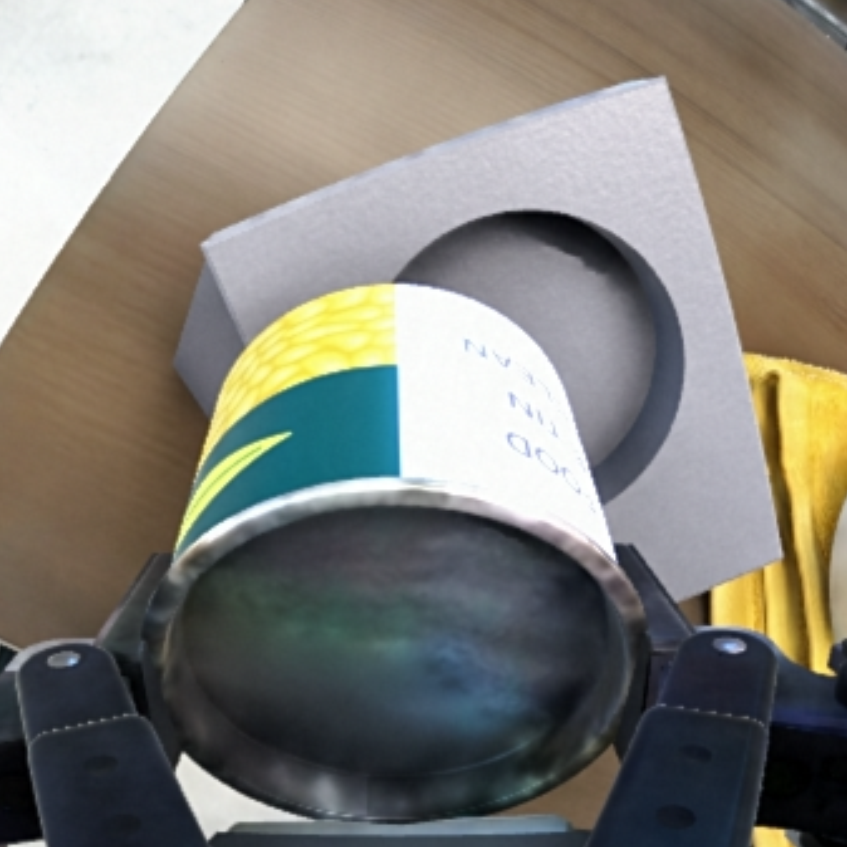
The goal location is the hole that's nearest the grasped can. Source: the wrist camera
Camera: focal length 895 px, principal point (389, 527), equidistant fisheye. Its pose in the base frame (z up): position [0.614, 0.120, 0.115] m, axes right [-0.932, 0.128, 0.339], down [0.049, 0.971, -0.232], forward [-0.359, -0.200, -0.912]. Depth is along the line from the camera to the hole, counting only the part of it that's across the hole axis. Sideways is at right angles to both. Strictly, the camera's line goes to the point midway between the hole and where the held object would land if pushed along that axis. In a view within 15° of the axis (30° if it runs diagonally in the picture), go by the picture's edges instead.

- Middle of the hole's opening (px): (529, 377)
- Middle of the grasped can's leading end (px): (392, 448)
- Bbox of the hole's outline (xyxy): [361, 209, 685, 530]
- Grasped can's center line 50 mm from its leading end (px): (394, 660)
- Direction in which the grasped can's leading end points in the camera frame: [0.00, -0.63, 0.78]
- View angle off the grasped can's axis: 34°
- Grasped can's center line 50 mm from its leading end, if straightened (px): (424, 581)
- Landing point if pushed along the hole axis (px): (387, 426)
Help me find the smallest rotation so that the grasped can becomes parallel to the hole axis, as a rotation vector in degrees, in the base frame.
[14, -5, -2]
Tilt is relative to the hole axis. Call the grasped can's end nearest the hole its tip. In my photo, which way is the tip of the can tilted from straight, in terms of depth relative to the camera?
Toward the camera
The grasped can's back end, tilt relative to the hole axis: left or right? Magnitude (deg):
Left, 11°
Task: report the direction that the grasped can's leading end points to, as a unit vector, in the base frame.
[-0.31, -0.77, -0.56]
